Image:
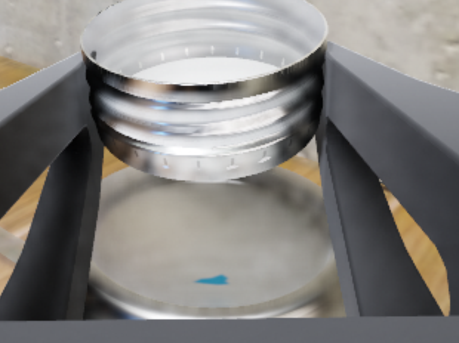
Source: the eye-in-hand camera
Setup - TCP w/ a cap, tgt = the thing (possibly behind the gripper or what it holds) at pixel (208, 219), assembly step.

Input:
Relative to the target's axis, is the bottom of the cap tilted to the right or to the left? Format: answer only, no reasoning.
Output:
right

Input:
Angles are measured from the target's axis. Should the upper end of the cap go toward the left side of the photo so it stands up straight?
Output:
No

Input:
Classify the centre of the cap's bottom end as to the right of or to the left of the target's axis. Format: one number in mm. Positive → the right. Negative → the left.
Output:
-0.3

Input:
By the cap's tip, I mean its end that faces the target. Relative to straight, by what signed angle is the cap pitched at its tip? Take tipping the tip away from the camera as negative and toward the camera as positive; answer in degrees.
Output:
-7.0°

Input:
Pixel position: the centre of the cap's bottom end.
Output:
[207, 118]

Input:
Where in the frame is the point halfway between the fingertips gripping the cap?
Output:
[206, 78]

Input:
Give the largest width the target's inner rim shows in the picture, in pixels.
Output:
252

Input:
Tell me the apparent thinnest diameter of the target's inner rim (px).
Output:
143

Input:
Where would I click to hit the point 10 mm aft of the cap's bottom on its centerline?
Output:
[204, 65]

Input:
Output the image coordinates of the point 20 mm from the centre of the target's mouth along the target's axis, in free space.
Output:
[209, 117]

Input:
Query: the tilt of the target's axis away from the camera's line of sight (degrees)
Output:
56.9

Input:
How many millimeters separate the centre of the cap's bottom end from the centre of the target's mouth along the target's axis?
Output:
19.8 mm

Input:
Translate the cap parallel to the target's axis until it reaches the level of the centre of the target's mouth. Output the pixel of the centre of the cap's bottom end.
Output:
[206, 218]

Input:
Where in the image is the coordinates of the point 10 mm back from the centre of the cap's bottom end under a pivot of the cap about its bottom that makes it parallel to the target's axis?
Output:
[208, 62]

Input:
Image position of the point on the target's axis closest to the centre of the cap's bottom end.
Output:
[209, 119]
